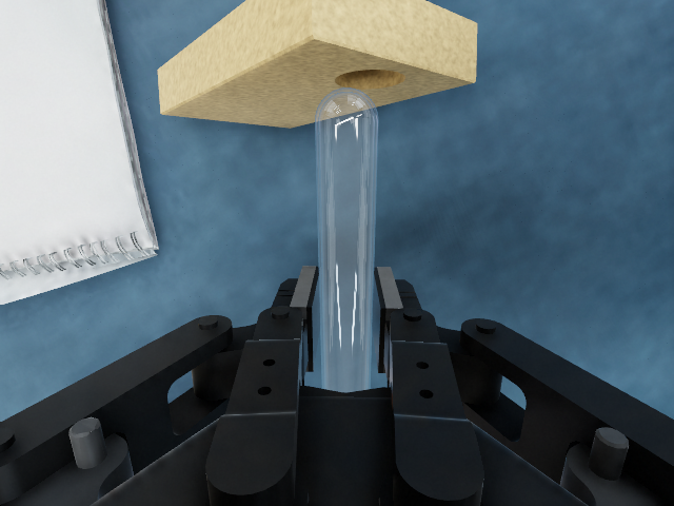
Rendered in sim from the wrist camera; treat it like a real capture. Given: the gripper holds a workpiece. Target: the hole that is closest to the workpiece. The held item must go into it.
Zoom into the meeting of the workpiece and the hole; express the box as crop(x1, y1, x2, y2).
crop(190, 10, 530, 350)
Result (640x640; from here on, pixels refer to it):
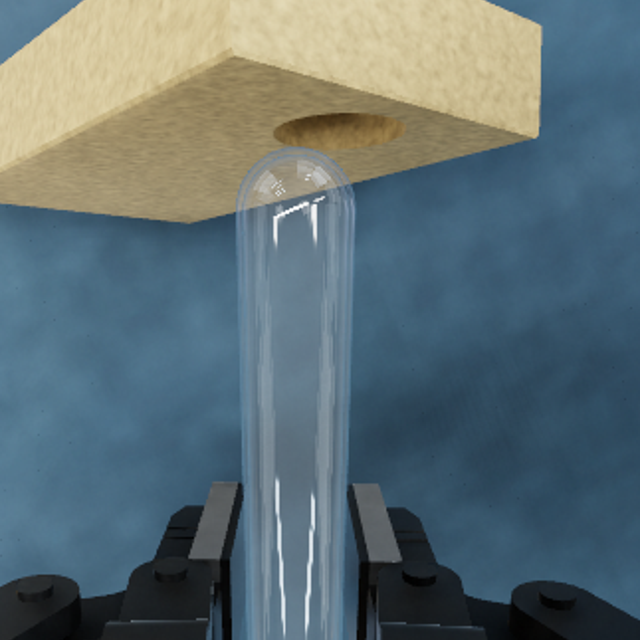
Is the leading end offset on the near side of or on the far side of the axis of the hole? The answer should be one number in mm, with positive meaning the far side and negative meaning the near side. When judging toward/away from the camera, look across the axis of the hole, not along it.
-4.2
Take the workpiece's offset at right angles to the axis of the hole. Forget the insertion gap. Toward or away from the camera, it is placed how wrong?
Too much toward the camera
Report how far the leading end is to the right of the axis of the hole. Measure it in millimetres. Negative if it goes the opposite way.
-6.9
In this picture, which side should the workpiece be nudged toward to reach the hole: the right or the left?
It should be nudged toward the right.
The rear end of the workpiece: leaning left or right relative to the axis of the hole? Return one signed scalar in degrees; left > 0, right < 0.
1
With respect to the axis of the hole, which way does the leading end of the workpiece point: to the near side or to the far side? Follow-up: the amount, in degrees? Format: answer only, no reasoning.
near side, 16°
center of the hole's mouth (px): [339, 132]
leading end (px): [295, 146]
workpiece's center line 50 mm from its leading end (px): [295, 441]
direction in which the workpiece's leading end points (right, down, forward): [-0.01, -0.92, -0.40]
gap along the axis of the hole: 3.0 mm
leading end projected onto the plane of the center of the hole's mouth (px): [295, 126]
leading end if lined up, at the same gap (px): [339, 152]
